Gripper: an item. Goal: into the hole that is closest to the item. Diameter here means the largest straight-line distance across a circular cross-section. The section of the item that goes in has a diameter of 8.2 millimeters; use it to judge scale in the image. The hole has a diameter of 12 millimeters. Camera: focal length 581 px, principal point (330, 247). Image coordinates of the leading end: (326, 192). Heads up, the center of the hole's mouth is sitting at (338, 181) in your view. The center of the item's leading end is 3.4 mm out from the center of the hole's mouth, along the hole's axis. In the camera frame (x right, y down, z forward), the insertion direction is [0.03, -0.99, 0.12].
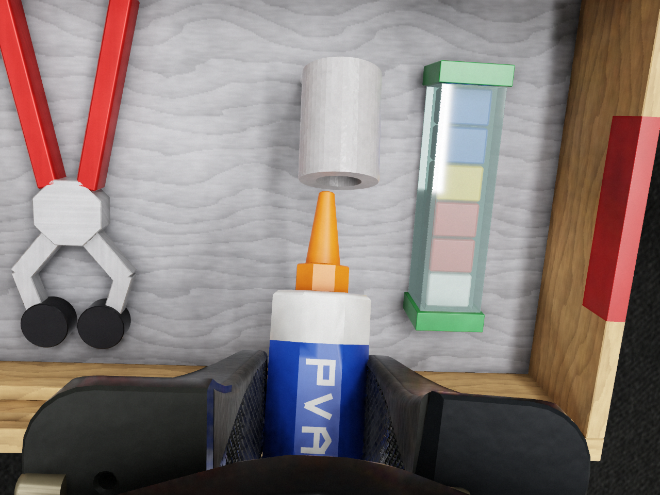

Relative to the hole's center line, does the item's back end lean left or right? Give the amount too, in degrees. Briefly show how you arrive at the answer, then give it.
Leading end at (326, 192)
50 mm back along its center line: (315, 390)
If it were straight, that would be at (320, 390)
The difference has a component of 4.3 px left
At about 4.04 px/mm, that's 4.3 / 4.04 = 1.1 mm
Its back end leans asin(1.1 / 50) = 1° that way, so its leading end points right
Final answer: Left, 1°
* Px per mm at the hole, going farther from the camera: 0.9
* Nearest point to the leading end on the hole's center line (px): (338, 194)
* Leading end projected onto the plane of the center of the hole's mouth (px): (327, 179)
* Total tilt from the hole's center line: 1°
